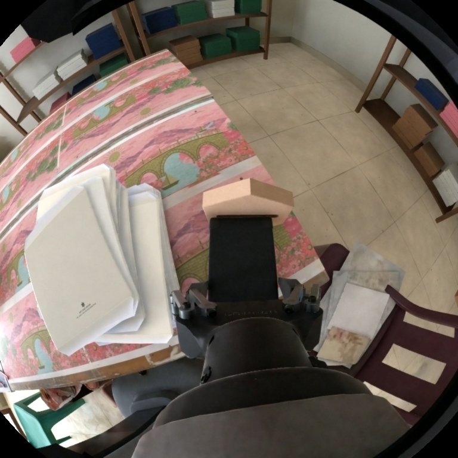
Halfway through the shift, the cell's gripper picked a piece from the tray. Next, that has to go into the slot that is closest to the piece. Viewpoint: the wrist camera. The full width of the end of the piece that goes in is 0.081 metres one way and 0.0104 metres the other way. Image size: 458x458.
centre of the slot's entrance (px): [247, 216]
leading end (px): [240, 217]
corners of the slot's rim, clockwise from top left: [215, 215], [279, 214], [277, 217], [216, 218]
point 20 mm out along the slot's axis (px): [248, 231]
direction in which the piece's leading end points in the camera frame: [-0.01, -0.89, 0.45]
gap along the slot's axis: 2 mm
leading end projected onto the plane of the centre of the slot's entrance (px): [240, 216]
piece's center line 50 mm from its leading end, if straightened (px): [241, 255]
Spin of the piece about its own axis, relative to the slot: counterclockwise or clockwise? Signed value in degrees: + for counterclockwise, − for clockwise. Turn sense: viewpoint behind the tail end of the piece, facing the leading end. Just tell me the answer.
-0.5
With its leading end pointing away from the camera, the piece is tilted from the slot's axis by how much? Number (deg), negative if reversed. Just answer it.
9.3
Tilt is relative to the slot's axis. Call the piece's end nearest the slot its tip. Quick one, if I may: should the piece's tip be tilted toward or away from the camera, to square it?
Toward
